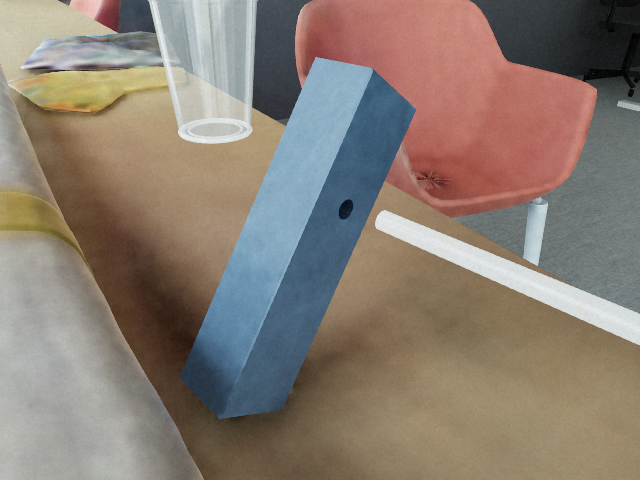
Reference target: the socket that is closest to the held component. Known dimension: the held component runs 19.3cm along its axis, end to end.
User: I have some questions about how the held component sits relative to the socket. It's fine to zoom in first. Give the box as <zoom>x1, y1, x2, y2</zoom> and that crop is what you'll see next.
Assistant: <zoom>300, 120, 490, 310</zoom>
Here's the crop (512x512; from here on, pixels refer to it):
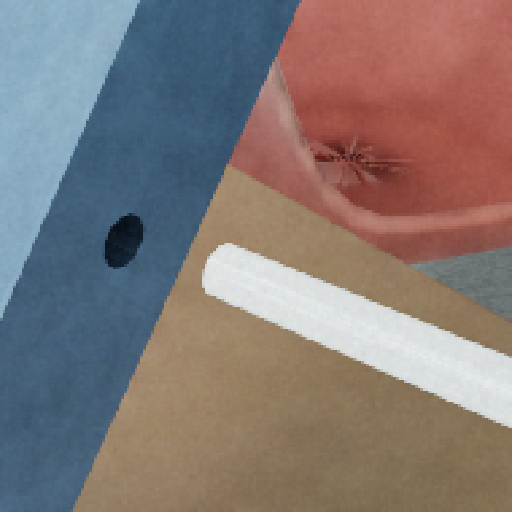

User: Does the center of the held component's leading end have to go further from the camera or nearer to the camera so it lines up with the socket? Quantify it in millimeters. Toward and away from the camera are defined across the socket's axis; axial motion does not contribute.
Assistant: further, 2 mm

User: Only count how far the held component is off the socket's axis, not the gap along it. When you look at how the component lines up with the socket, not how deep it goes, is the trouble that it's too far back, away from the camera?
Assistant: No

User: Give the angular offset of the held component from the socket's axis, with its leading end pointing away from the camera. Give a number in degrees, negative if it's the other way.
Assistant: 0.8

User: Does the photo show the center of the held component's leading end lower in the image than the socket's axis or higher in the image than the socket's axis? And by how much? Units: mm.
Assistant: higher, 1 mm

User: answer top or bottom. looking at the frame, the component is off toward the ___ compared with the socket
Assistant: top

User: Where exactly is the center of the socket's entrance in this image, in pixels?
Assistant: (123, 241)

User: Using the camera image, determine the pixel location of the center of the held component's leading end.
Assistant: (220, 269)

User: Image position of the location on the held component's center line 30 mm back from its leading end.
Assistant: (473, 376)

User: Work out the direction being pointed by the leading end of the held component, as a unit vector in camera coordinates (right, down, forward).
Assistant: [-0.70, -0.36, 0.62]

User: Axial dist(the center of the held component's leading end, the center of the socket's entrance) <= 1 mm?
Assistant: no

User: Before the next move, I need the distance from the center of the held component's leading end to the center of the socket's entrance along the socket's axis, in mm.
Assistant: 15 mm

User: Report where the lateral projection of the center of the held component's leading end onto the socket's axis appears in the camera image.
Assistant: (223, 285)

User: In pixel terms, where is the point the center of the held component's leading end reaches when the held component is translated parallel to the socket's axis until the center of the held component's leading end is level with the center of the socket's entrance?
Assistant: (120, 225)
